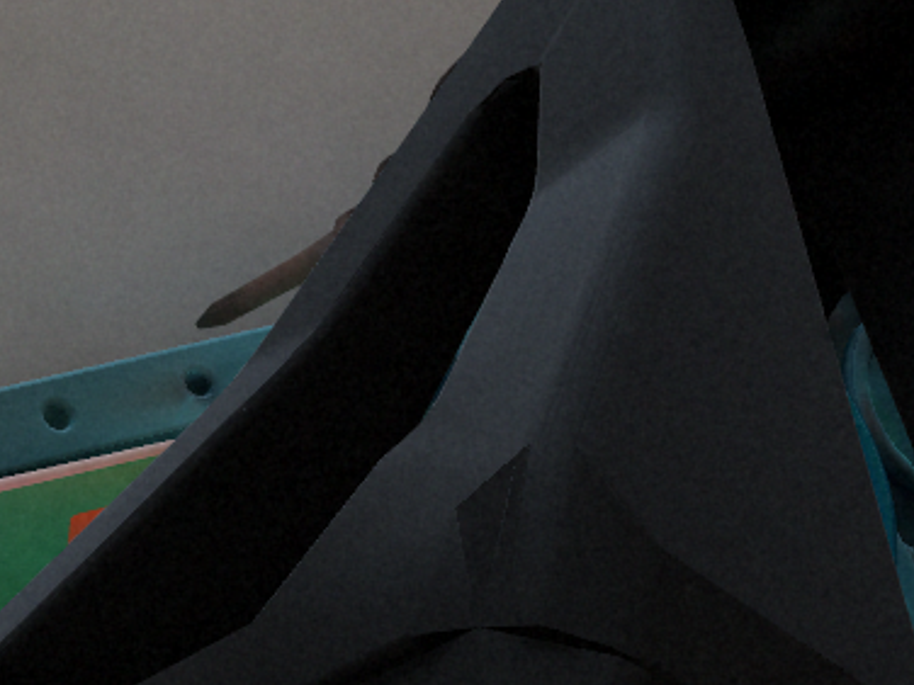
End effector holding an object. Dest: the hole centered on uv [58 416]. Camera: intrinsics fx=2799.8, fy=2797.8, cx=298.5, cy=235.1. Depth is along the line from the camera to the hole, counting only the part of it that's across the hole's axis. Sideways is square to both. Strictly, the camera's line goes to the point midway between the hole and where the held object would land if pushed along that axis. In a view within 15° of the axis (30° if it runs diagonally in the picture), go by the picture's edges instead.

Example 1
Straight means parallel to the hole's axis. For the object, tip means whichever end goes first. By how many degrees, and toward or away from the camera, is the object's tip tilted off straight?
4 degrees, away from the camera.
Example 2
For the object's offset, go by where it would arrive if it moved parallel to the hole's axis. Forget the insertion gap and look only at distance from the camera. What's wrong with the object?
Too close to the camera.
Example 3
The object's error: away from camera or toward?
Toward the camera.
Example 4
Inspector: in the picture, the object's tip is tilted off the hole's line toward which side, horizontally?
Left
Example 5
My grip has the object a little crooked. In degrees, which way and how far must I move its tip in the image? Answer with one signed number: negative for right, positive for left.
-13°
